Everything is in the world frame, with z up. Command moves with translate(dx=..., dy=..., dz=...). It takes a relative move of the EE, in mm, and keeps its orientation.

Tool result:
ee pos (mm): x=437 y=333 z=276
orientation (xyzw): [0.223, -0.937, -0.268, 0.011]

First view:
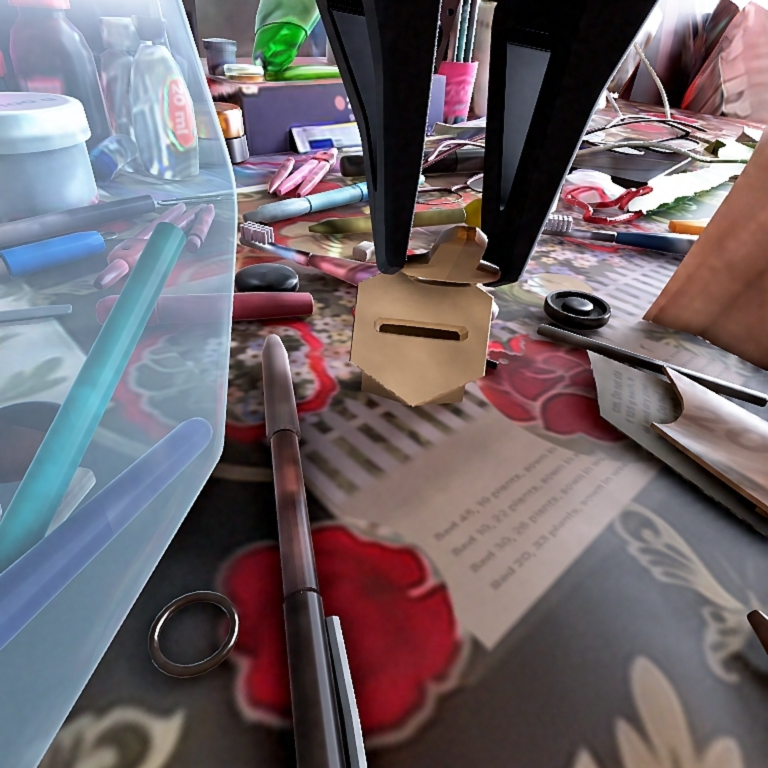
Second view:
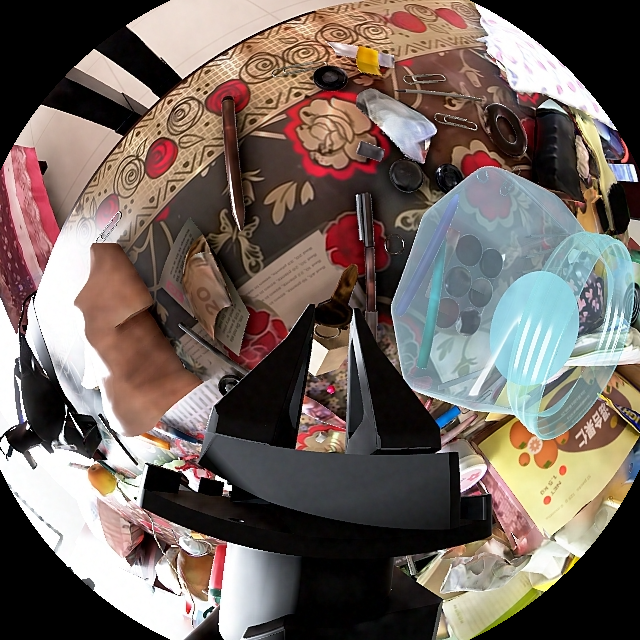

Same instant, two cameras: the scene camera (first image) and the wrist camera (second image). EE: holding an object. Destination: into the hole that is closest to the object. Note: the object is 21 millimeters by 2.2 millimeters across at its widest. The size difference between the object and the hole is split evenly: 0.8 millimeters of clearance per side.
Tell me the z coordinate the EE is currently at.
276
